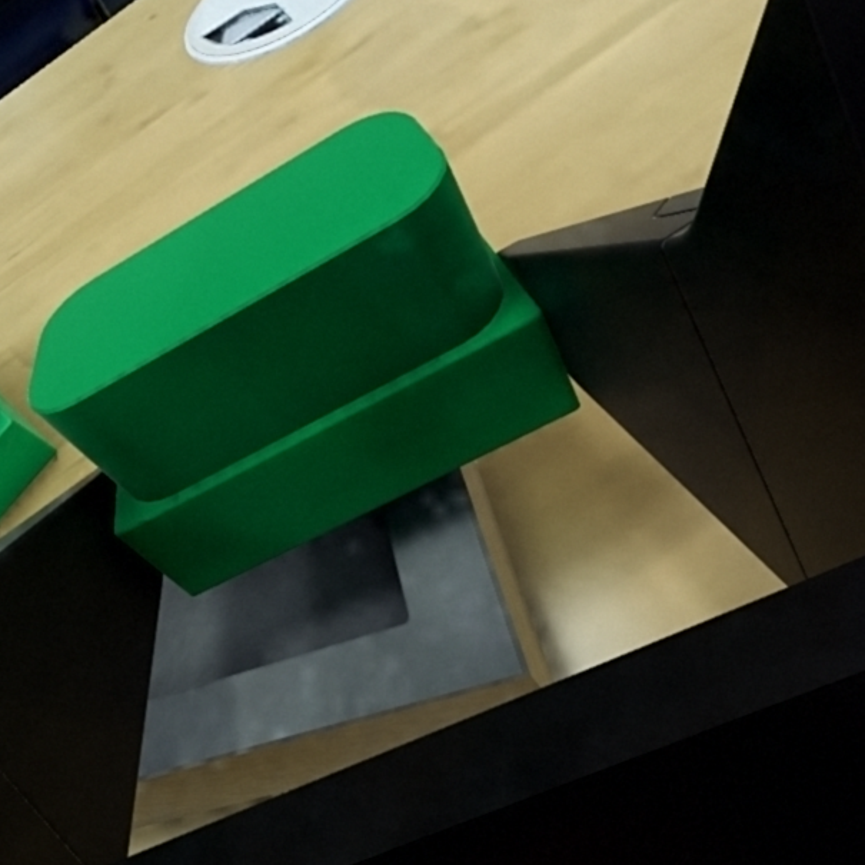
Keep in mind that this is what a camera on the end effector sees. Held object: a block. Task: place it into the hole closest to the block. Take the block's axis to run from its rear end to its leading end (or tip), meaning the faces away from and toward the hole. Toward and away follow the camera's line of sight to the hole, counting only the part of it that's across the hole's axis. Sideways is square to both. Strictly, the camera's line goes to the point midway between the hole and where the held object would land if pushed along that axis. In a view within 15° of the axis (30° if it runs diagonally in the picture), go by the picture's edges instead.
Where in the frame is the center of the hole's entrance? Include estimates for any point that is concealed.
(209, 579)
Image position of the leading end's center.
(351, 433)
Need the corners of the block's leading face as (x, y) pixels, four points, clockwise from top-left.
(183, 451), (494, 285), (583, 407), (190, 599)
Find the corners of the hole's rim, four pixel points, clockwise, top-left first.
(61, 548), (364, 435), (410, 622), (46, 731)
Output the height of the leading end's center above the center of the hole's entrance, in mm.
8.6 mm
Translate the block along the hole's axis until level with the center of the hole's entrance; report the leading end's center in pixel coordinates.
(370, 457)
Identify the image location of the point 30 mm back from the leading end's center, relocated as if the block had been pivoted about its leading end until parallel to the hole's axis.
(267, 326)
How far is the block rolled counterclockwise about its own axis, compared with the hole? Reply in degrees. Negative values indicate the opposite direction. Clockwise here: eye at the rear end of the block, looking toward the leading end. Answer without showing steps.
6
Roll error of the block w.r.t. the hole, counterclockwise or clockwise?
counterclockwise
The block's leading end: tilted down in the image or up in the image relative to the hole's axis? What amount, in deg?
down, 3°
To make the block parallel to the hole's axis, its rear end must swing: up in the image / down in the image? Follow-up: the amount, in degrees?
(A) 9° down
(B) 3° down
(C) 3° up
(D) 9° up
B
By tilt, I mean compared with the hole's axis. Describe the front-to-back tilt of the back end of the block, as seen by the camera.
Leaning away from the camera
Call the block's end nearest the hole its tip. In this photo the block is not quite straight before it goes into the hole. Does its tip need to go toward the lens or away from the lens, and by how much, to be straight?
Away from the lens, 10°
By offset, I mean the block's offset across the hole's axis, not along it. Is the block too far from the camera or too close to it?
Too close to the camera, by 8.9 mm.
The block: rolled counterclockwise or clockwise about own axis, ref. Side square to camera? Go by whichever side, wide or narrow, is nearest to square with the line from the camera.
clockwise
